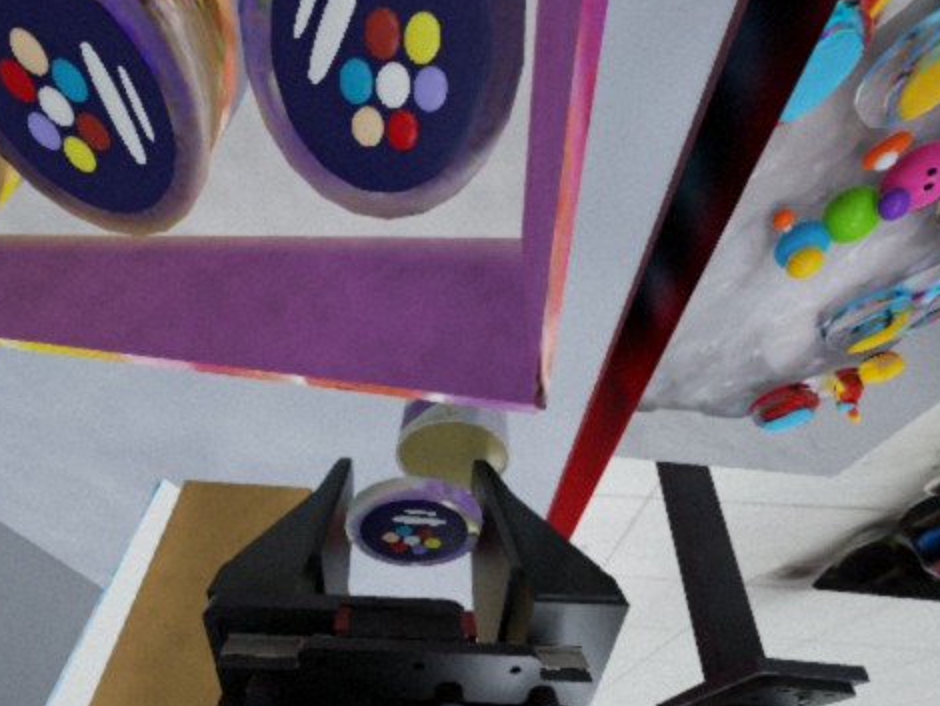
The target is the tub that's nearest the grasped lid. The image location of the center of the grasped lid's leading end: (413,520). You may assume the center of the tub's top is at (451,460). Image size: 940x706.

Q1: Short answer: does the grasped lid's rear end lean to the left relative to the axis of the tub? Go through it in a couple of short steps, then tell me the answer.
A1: Leading end at (413,520)
10 mm back along its center line: (413,544)
If it were straight, that would be at (411,545)
The difference has a component of 2.2 px to the right
At about 2.92 px/mm, that's 2.2 / 2.92 = 0.8 mm
Its rear end leans asin(0.8 / 10) = 5° that way, so its leading end points to the left
Final answer: no
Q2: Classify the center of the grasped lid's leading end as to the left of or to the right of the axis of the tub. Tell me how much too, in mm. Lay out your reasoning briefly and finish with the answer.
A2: Leading end at (413,520), tub at (451,460)
Gap along the axis ≈ 28.8 mm
Pushed straight on, it lands at (420,457)
Its miss has a component of 31.1 px to the left
Scale that way ≈ 2.6 px/mm
Offset = 31.1 / 2.6 = 12.0 mm
Final answer: 12.0 mm left
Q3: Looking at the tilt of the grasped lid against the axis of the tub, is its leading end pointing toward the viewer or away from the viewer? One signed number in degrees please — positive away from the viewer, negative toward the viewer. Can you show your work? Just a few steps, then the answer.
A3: Leading end at (413,520)
10 mm back along its center line: (413,544)
If it were straight, that would be at (411,545)
The difference has a component of 1.0 px toward the viewer
At about 1.4 px/mm, that's 1.0 / 1.4 = 0.7 mm
Its rear end leans asin(0.7 / 10) = 4° that way, so its leading end points away from the viewer
Final answer: 4
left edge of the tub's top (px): (415,457)
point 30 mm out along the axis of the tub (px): (447,526)
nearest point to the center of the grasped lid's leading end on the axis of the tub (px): (447,523)
